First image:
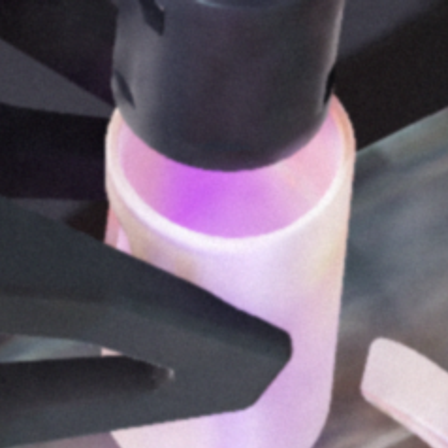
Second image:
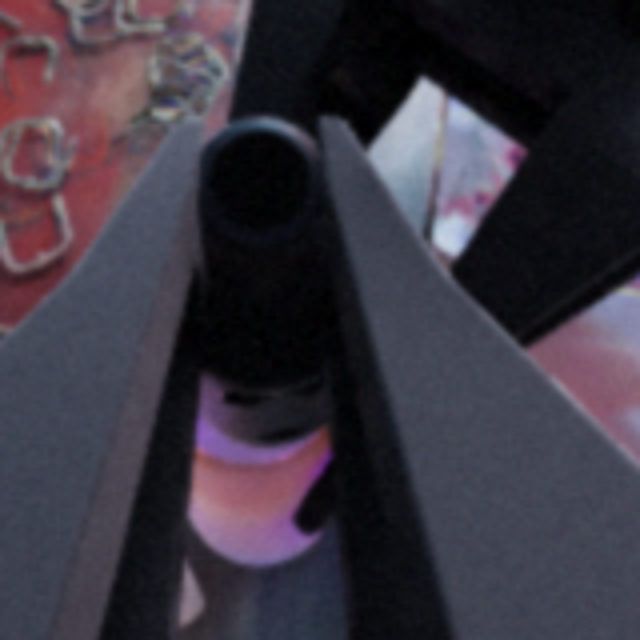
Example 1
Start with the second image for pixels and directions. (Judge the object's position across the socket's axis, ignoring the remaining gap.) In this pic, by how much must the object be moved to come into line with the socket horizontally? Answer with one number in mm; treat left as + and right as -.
+3 mm

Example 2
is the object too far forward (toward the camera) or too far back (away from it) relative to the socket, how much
too far forward, 1 mm

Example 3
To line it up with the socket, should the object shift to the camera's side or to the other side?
the other side

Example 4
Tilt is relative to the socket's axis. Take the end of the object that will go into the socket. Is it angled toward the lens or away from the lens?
Away from the lens

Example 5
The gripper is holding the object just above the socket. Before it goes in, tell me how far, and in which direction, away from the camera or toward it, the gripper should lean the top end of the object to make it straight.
4 degrees, away from the camera

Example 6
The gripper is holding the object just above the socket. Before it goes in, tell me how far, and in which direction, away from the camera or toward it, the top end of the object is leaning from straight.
4 degrees, toward the camera
